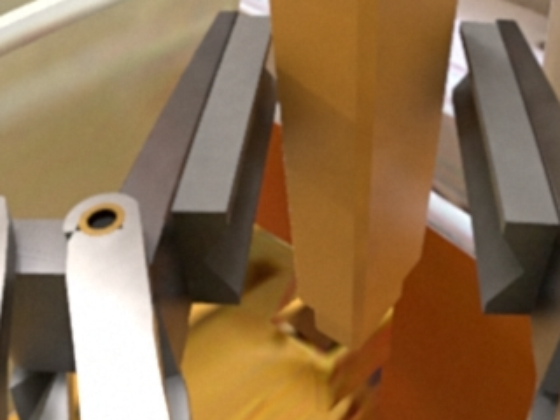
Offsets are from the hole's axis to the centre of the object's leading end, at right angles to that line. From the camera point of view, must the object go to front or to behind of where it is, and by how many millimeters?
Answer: To behind, 7.9 mm

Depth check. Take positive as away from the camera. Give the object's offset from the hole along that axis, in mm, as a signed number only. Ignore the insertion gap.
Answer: -7.9

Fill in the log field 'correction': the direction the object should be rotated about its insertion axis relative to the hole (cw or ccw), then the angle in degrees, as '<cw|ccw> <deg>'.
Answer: cw 7

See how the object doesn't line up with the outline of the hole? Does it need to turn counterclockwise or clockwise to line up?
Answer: clockwise

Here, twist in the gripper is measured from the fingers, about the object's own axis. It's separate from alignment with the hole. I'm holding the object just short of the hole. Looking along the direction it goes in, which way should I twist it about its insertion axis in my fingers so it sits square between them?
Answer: Counterclockwise

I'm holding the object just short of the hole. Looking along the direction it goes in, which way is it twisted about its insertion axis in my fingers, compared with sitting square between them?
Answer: Clockwise

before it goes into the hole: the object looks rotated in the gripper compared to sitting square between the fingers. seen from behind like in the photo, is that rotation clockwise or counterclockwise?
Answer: clockwise

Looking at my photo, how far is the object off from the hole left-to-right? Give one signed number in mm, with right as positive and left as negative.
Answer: +8.6 mm

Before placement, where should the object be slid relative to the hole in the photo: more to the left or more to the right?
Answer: It should be slid more to the left.

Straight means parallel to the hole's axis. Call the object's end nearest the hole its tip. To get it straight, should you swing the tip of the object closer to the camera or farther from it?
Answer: closer

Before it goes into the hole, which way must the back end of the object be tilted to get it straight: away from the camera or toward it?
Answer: The back end must be tilted 13° away from the camera.
